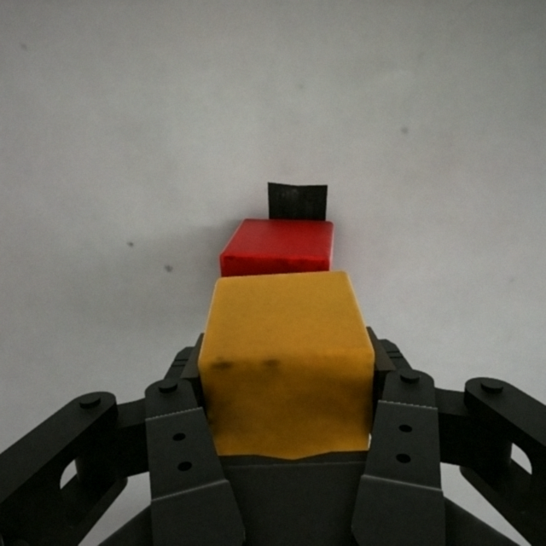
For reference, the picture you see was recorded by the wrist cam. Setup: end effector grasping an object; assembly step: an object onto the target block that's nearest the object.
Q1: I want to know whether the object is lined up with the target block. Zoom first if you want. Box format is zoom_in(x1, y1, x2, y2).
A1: zoom_in(120, 180, 410, 470)
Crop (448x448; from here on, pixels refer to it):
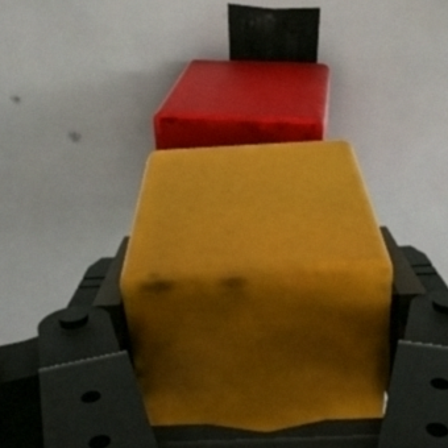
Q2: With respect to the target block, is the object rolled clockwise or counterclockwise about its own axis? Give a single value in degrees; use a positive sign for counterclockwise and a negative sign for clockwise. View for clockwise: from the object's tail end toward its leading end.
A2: 2
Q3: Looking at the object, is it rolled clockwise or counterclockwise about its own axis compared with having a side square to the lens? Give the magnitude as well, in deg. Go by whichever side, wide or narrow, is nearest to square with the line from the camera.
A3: 0°
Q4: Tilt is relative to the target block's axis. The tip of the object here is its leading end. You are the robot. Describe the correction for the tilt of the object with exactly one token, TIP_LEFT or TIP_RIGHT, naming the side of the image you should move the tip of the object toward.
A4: TIP_RIGHT
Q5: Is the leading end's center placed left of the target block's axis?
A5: No
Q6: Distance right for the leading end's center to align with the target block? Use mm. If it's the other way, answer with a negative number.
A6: -6.4
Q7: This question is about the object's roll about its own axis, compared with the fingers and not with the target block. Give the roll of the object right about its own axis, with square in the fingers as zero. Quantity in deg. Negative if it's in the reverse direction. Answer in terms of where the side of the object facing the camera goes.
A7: -1
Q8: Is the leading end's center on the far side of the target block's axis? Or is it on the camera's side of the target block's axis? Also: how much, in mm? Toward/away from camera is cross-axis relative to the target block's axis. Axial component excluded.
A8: 6.9 mm to the camera's side
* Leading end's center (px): (253, 225)
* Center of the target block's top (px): (237, 195)
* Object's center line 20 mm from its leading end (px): (256, 277)
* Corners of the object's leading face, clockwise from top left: (148, 148), (350, 136), (346, 293), (170, 302)
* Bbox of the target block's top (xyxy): [151, 116, 322, 269]
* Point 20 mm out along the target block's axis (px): (224, 236)
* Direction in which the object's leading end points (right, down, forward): [-0.01, -0.47, 0.88]
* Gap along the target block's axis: 21.4 mm
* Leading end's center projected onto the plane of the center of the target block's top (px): (264, 181)
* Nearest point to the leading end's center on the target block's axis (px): (223, 239)
